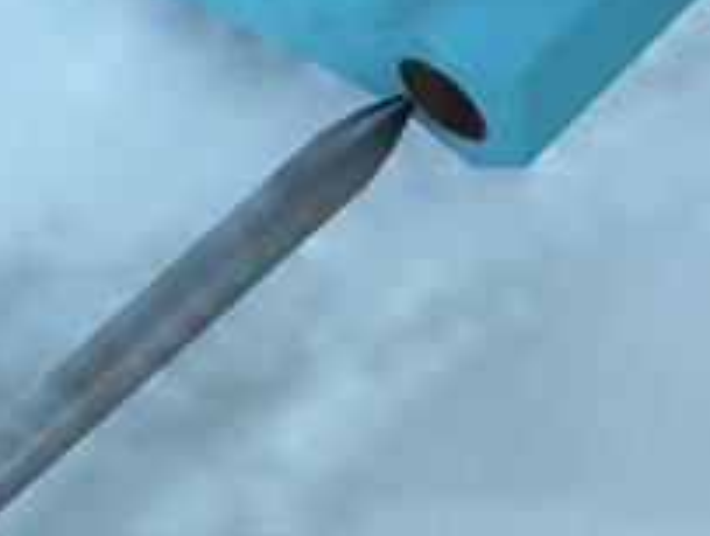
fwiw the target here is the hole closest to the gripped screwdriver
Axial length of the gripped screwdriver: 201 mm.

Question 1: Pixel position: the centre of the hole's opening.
x=442, y=100
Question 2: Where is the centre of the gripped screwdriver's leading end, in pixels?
x=408, y=99
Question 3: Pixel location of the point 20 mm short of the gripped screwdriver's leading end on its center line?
x=232, y=262
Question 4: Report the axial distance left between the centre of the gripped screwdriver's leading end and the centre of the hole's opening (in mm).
0.3
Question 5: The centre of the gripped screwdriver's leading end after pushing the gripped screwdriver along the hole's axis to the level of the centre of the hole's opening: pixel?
x=411, y=97
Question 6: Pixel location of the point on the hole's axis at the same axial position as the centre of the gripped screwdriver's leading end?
x=439, y=103
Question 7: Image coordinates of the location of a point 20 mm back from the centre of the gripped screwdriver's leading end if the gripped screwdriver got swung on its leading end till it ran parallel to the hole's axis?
x=240, y=266
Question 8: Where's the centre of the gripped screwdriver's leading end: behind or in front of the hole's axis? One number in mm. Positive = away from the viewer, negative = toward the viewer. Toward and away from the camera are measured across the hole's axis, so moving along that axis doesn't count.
4.5
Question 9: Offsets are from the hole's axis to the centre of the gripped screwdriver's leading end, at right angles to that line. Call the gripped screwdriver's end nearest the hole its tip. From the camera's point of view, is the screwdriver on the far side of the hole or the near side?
The far side
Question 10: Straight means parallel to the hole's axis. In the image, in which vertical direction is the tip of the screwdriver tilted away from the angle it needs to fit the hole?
Down
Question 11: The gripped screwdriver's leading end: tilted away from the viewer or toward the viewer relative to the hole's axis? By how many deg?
4° toward
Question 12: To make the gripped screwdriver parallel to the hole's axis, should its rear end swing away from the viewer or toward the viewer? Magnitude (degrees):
4° toward
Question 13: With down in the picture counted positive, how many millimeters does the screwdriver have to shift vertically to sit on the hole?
2.0 mm
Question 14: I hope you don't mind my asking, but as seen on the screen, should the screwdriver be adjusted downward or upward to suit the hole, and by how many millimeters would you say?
Downward, 2.0 mm
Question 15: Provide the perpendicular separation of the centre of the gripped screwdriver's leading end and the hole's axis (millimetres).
4.9
